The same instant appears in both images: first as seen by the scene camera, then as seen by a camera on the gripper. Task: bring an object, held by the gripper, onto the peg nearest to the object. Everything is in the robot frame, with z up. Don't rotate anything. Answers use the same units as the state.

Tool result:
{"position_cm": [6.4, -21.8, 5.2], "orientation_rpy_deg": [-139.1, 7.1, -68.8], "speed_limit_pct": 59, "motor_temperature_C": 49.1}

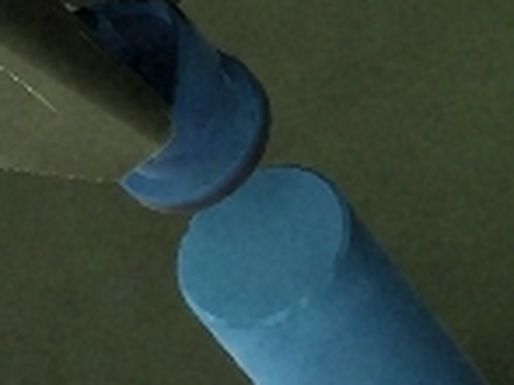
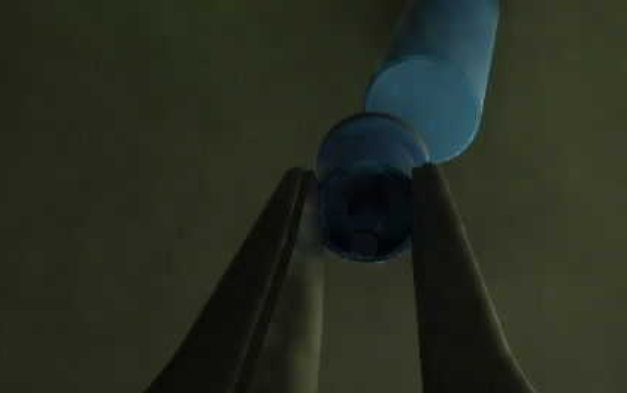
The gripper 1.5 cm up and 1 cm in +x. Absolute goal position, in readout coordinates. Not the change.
[7.4, -21.8, 6.7]
